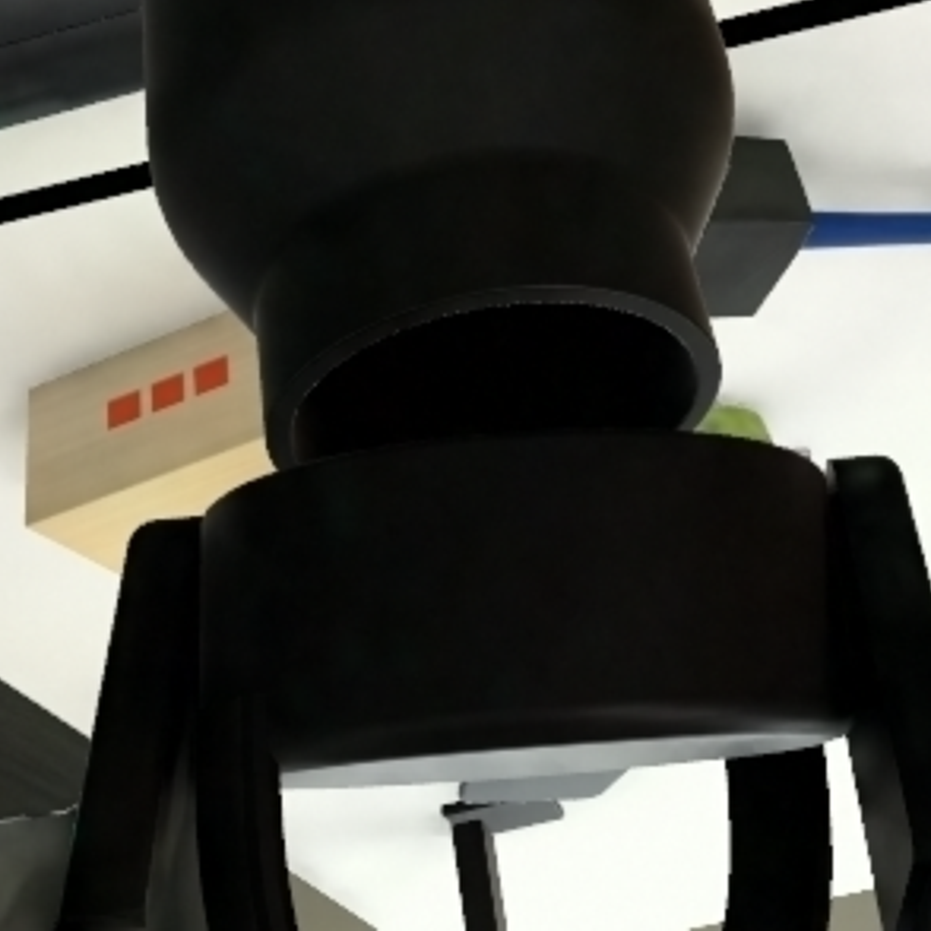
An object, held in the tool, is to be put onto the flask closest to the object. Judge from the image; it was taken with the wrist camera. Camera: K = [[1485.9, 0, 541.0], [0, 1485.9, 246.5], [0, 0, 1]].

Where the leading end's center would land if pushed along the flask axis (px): (488, 350)
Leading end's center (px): (515, 506)

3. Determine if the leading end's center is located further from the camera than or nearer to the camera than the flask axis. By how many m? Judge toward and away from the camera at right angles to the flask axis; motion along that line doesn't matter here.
0.015 m nearer
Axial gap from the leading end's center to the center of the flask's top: 0.018 m

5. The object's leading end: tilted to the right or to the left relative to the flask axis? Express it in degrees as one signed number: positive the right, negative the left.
6
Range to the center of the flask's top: 16.9 cm
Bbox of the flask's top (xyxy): [264, 287, 721, 524]
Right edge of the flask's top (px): (724, 377)
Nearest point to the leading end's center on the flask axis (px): (524, 567)
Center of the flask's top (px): (498, 419)
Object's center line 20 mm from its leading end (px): (530, 720)

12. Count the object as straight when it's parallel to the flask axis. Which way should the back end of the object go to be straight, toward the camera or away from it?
Toward the camera, by 13°.

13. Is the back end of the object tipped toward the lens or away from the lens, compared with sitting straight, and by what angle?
Away from the lens, 13°
